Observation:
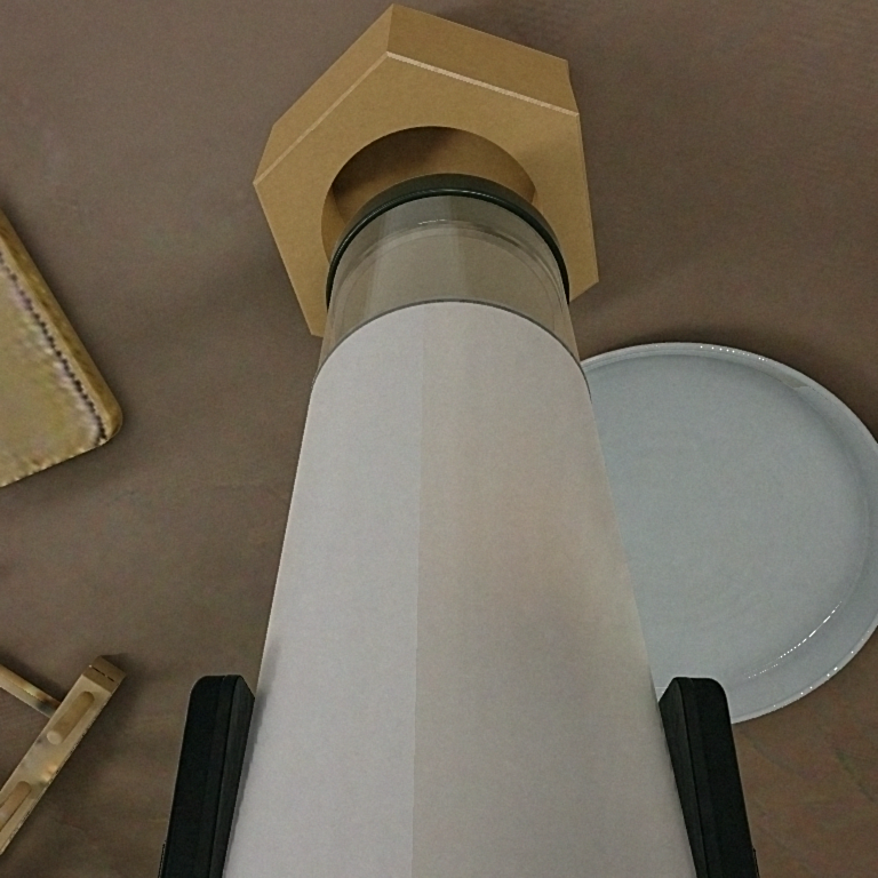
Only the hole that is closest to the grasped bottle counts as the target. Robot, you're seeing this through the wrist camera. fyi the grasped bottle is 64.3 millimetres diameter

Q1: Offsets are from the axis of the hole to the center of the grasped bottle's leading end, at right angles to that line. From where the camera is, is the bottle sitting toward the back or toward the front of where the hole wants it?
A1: front
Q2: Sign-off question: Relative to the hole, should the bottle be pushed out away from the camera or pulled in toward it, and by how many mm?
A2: Out away from the camera, 5.4 mm
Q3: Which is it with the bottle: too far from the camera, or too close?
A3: Too close to the camera, 5.4 mm.
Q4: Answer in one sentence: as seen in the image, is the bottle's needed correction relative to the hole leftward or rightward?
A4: Its needed correction is leftward.
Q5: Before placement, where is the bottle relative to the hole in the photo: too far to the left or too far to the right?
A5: It's too far to the right.
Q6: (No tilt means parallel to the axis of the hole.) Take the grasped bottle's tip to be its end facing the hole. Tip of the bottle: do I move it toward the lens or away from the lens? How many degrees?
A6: Toward the lens, 3°
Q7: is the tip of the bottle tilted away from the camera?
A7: yes
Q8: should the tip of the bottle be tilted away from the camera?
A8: no
